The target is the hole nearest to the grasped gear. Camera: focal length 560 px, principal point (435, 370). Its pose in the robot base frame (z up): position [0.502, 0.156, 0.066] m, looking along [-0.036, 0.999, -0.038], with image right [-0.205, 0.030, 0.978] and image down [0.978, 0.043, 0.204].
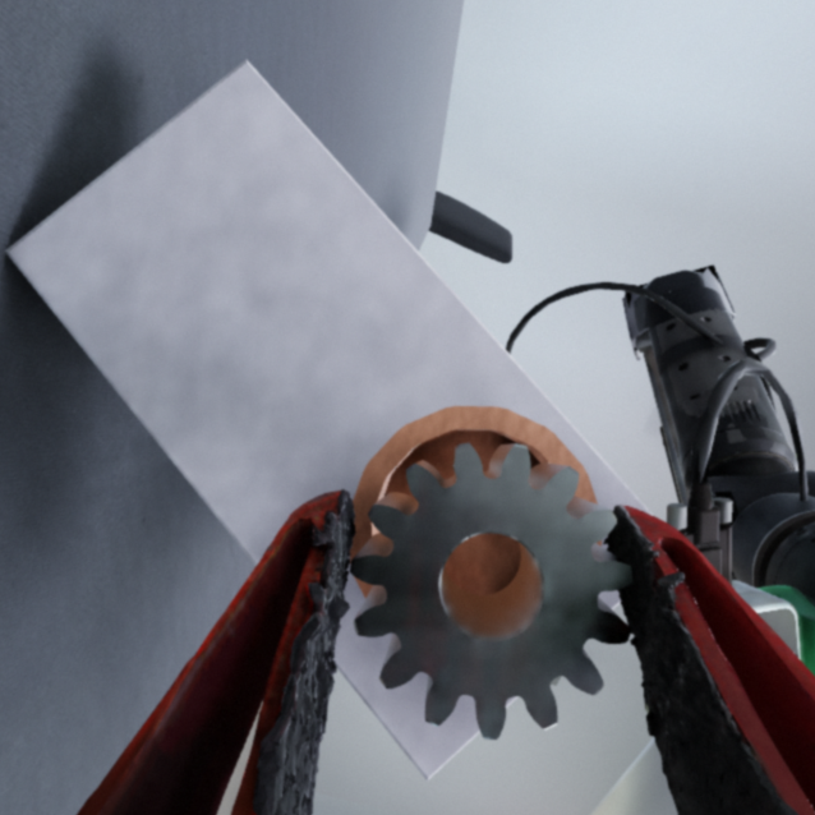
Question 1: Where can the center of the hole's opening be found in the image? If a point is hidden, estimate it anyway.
(474, 532)
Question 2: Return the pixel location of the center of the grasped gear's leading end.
(481, 554)
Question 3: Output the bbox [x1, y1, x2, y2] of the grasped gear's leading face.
[372, 444, 591, 671]
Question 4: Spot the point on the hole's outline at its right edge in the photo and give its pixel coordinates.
(579, 532)
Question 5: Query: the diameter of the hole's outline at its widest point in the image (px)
212 px
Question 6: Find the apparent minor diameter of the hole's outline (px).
206 px
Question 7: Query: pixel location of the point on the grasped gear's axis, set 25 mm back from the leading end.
(491, 585)
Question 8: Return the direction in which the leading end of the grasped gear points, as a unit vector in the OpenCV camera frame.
[0.02, 0.14, 0.99]
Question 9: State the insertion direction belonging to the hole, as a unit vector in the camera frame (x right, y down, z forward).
[0.02, 0.11, 0.99]
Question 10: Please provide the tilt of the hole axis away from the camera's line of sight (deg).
10°
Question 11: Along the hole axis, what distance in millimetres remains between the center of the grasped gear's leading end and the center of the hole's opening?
Hard to tell from nearly end-on: roughly 3 to 16 mm. A side view would help.
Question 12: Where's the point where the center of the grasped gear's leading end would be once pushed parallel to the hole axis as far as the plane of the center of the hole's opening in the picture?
(478, 543)
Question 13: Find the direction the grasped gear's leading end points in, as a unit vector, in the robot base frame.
[0.10, 1.00, 0.01]
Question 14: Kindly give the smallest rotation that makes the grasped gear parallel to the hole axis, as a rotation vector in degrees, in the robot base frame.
[-1, 0, 1]
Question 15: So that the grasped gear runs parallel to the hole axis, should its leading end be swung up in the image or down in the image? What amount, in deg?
Up, 1°
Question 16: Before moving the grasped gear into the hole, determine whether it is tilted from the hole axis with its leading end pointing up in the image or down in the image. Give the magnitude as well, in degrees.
Down, 1°
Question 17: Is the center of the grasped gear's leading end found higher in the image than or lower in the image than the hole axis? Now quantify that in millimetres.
Lower, 2.3 mm
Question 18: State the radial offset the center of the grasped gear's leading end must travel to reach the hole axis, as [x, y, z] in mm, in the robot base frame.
[-2.1, 0.2, -1.2]
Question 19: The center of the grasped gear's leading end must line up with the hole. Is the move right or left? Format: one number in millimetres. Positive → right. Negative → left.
-0.7
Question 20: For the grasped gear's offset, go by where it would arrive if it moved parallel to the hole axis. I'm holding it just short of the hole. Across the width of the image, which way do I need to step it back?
To the left.
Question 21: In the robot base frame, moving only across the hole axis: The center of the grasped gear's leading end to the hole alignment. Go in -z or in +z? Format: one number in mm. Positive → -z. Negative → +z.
1.2
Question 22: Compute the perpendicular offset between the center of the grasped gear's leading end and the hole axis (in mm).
2.4 mm
